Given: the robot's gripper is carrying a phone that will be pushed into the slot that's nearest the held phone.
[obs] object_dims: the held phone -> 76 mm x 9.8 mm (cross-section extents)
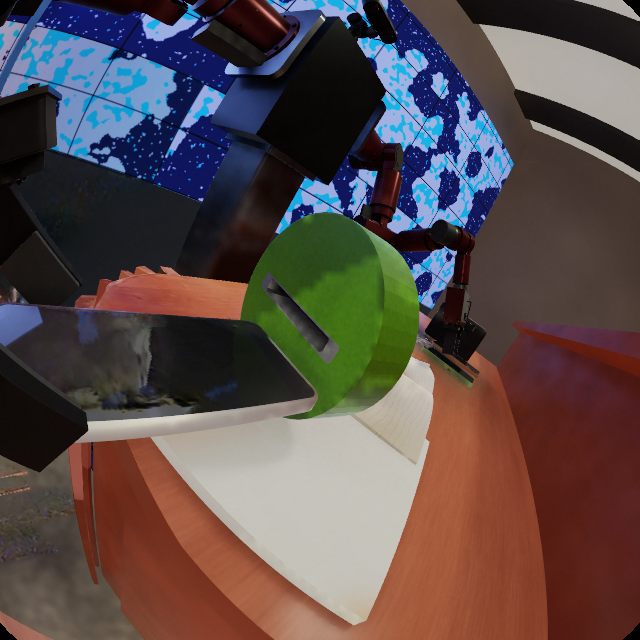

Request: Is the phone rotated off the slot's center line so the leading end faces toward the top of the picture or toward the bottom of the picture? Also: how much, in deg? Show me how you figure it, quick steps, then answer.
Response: Leading end at [283, 361]
50 mm back along its center line: [207, 363]
If it were straight, that would be at [206, 351]
The difference has a component of 10.9 px toward the bottom of the picture
At about 1.99 px/mm, that's 10.9 / 1.99 = 5.5 mm
Its rear end leans asin(5.5 / 50) = 6° that way, so its leading end points toward the top of the picture
=> 6 deg up

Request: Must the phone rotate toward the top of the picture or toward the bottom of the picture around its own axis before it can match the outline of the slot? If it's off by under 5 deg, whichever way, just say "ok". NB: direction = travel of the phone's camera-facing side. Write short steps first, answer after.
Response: Across its leading end, its midline runs from [280, 367] to [286, 354]
Matched to the slot, that would run from [280, 367] to [286, 355]
So it's rolled about 1° toward the top of the picture
=> ok

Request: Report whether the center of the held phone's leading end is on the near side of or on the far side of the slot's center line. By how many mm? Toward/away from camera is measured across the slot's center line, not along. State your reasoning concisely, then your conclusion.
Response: Leading end at [283, 361], slot at [293, 311]
Gap along the axis ≈ 8.6 mm
Pushed straight in, it lands at [294, 362]
Its miss has a component of 10.3 px to the near side
Scale that way ≈ 1.02 px/mm
Offset = 10.3 / 1.02 = 10.1 mm
=> 10.1 mm to the near side
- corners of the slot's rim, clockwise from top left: [272, 278], [329, 339], [320, 354], [266, 290]
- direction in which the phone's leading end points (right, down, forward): [0.68, 0.06, 0.73]
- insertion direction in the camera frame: [0.70, 0.17, 0.69]
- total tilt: 7 deg
